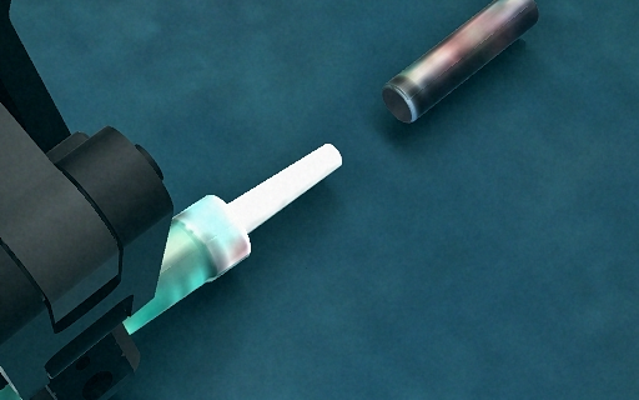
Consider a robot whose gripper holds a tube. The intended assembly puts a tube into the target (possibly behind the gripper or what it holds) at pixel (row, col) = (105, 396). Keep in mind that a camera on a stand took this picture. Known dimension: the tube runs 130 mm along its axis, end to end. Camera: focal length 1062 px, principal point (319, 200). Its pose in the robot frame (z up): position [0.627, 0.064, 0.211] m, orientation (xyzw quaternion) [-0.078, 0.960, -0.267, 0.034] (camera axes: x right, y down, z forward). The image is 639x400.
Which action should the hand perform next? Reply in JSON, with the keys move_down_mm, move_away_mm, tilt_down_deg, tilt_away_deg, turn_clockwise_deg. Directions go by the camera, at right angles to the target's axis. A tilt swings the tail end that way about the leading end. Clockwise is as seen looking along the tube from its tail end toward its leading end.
{"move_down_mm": -0.1, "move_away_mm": 0.3, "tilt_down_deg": 4, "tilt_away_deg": 6, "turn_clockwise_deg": 0}
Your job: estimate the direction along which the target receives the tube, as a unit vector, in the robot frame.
[-0.61, -0.79, 0.00]
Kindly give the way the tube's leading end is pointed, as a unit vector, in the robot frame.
[-0.62, -0.78, -0.12]
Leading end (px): (333, 154)
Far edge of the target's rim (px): (389, 110)
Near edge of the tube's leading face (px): (338, 151)
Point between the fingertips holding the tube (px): (50, 338)
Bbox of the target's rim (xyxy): [382, 88, 410, 121]
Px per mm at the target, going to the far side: 1.9
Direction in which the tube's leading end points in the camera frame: [0.74, -0.51, 0.43]
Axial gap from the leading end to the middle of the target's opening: 20.4 mm
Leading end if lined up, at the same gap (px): (332, 154)
